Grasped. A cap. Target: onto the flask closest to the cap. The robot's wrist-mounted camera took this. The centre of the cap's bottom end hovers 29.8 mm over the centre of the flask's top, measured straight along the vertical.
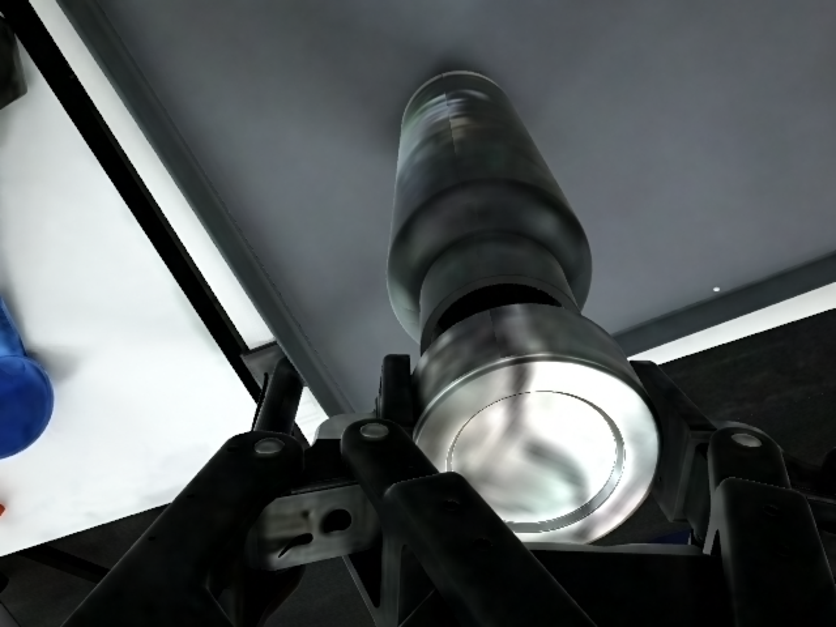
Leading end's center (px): (518, 404)
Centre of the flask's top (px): (503, 349)
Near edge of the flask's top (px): (487, 275)
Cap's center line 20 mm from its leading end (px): (532, 456)
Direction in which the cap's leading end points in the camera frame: [-0.02, -0.44, 0.90]
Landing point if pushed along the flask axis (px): (504, 341)
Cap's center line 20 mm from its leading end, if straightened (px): (530, 459)
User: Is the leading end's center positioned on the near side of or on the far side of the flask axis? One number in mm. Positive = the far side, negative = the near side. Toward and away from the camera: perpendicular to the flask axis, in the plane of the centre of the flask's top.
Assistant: -2.5
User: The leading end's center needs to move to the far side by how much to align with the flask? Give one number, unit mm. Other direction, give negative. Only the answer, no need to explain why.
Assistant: 2.5
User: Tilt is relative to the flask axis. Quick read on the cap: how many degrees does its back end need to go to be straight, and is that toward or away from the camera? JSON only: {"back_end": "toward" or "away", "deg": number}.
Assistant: {"back_end": "away", "deg": 2.3}
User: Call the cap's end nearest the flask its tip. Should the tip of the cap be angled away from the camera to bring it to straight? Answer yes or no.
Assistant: no
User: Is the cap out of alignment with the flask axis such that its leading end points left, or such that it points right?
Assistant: Left
